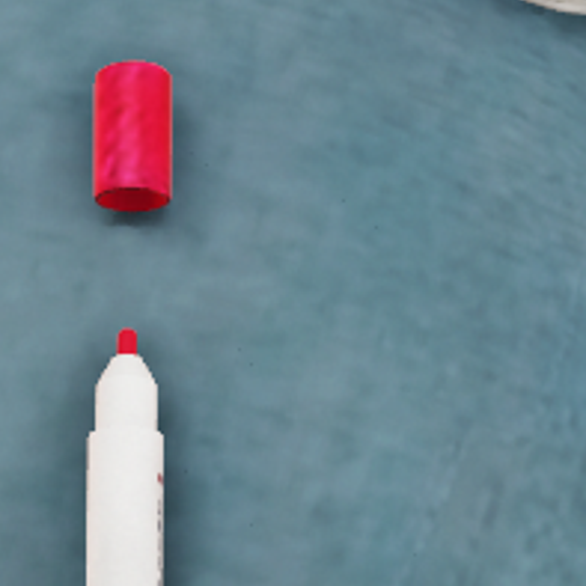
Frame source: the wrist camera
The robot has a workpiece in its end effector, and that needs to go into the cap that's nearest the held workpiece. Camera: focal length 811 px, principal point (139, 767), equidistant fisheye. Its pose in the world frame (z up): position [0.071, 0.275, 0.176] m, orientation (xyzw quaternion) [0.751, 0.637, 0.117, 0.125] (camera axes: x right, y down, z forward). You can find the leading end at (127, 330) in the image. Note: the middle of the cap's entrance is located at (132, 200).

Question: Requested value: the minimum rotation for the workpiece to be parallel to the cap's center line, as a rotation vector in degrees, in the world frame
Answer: [3, 15, 1]
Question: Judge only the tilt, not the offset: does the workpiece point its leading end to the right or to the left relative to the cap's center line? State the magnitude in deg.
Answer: 1 deg right
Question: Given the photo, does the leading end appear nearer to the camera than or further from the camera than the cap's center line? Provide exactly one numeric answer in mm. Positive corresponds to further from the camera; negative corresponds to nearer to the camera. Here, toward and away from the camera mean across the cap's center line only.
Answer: 2.1
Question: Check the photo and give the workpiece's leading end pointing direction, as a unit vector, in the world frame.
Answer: [-0.95, 0.17, -0.26]
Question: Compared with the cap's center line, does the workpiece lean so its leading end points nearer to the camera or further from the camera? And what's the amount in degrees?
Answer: 16 deg further
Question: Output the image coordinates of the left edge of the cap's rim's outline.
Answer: (99, 200)
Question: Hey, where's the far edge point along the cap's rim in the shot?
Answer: (132, 210)
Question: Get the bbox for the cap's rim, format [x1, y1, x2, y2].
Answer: [99, 189, 166, 210]
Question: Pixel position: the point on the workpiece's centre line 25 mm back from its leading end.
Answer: (125, 441)
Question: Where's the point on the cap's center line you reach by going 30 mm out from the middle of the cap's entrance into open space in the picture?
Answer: (132, 334)
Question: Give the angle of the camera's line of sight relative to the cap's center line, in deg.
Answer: 70
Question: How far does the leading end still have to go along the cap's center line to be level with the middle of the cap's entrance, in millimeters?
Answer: 28.6 mm
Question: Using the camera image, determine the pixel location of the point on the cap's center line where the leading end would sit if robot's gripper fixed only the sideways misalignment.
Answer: (132, 328)
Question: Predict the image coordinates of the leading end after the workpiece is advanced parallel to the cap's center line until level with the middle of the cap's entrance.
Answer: (127, 203)
